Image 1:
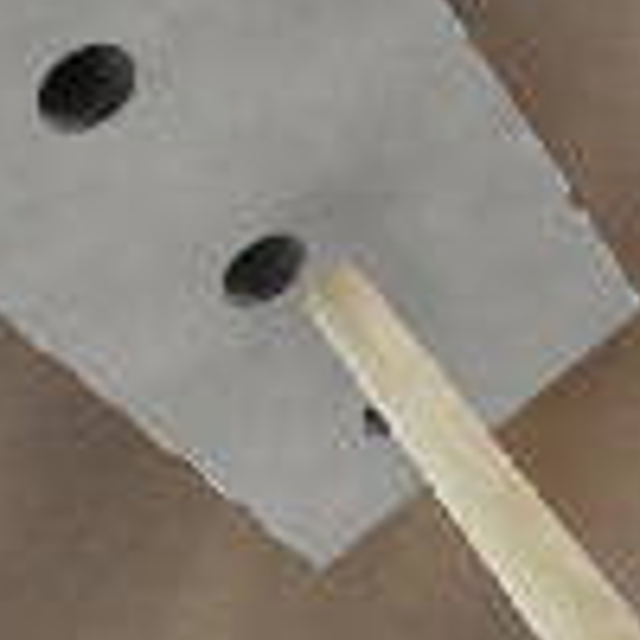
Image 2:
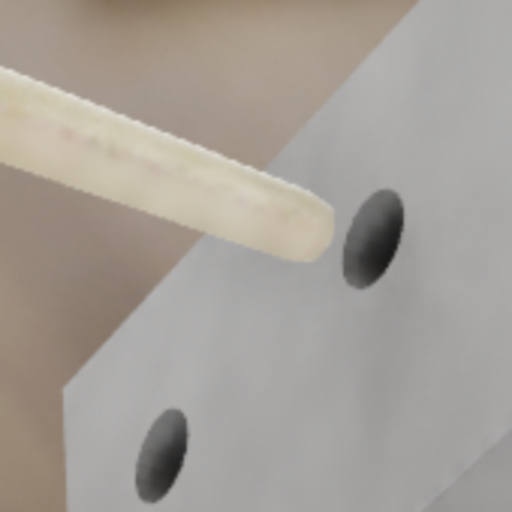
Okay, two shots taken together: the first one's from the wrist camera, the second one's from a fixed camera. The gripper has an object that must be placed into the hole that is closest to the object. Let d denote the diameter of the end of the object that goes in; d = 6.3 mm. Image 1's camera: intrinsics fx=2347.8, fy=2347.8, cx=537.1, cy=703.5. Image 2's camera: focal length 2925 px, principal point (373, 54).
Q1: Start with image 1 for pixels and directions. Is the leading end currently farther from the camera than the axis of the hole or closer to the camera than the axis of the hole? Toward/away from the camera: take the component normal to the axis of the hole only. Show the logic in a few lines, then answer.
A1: Image 1: leading end at (325, 279), hole at (263, 270)
Image 2: leading end at (325, 236), hole at (372, 238)
Let g be the gap along the axis, d the offset away from image 1's camera, and s the offset to the right in image 1
s ≈ 3.8 mm
In image 1 it looks 3.7 mm out along the axis: 0.8 g + 0.59 d - 0.01 s = 3.7
In image 2 it looks 1.1 mm across the axis (down is positive): 0.7 d + 0.72 s = 1.1
Solving: g = 6.4 mm, d = -2.3 mm
Answer: closer
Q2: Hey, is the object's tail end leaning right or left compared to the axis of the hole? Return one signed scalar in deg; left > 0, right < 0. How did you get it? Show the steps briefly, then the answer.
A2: Leading end at (325, 279)
30 mm back along its center line: (510, 525)
If it were straight, that would be at (511, 523)
The difference has a component of 2.3 px left
At about 12.32 px/mm, that's 2.3 / 12.32 = 0.2 mm
Its tail end leans asin(0.2 / 30) = 0° that way
Answer: 0
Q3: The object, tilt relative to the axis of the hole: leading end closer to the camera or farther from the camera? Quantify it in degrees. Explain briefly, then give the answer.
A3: Leading end at (325, 279)
30 mm back along its center line: (510, 525)
If it were straight, that would be at (511, 523)
The difference has a component of 1.0 px farther from the camera
At about 5.8 px/mm, that's 1.0 / 5.8 = 0.2 mm
Its tail end leans asin(0.2 / 30) = 0° that way
Answer: 0°
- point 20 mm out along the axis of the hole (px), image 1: (379, 425)
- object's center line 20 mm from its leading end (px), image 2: (100, 151)
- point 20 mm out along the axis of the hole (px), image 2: (157, 157)
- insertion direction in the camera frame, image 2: [0.82, 0.34, 0.47]
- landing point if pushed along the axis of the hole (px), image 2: (393, 261)
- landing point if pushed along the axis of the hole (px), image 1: (288, 230)
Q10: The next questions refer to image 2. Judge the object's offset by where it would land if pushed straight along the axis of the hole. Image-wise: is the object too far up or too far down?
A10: Too far down
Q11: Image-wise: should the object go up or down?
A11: Up
